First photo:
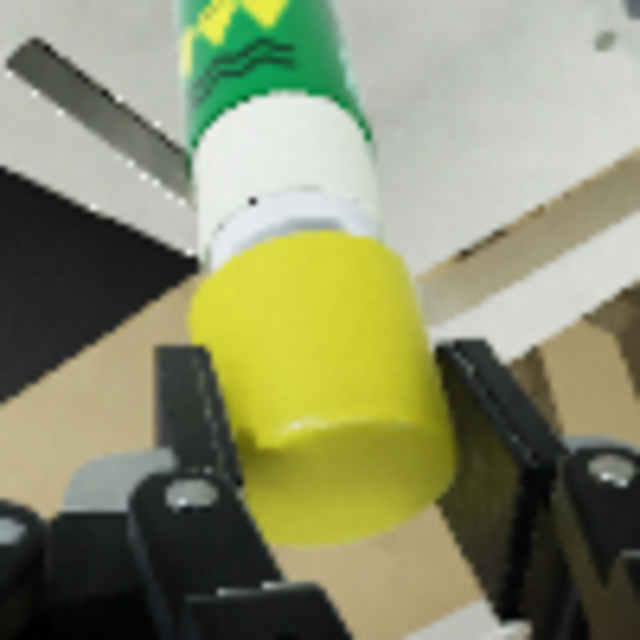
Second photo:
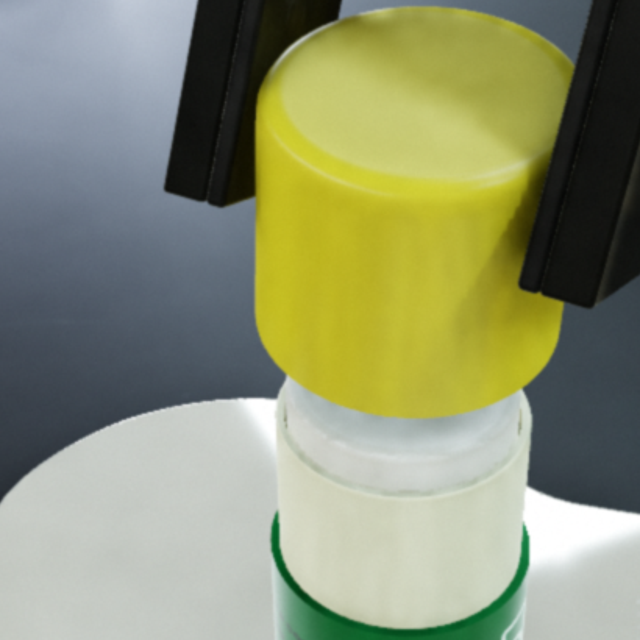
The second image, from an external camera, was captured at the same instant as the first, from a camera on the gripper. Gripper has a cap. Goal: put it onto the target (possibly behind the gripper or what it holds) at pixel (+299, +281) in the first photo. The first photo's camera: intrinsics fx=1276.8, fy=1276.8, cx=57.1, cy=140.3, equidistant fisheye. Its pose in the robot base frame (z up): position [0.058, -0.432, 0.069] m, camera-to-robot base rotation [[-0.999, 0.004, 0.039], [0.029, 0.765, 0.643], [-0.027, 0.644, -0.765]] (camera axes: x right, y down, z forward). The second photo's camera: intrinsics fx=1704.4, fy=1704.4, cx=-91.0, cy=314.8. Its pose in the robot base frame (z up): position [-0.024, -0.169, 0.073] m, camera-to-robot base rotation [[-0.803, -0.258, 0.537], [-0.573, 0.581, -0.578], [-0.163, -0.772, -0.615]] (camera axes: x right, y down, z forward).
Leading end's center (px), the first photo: (301, 307)
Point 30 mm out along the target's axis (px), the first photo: (324, 453)
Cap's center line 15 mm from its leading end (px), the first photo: (320, 397)
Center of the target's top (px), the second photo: (401, 377)
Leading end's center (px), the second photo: (404, 312)
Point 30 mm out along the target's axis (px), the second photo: (405, 146)
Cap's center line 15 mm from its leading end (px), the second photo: (412, 205)
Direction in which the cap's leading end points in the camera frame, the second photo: [0.14, 0.72, 0.68]
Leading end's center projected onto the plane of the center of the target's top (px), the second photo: (403, 362)
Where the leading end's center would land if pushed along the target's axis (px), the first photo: (296, 270)
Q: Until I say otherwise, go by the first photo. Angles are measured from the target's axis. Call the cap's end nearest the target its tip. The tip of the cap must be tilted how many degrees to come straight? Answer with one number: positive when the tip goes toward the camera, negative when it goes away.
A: -4°
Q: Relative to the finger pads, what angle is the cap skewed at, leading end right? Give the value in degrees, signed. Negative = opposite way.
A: -2
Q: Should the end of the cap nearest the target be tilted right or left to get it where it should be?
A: right
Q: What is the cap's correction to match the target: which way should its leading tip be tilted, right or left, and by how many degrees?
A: Right, 3 degrees
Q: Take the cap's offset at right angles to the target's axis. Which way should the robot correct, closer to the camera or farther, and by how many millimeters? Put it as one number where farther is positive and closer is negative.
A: +2 mm
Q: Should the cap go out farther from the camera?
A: Yes
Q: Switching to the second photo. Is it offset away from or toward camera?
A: Away
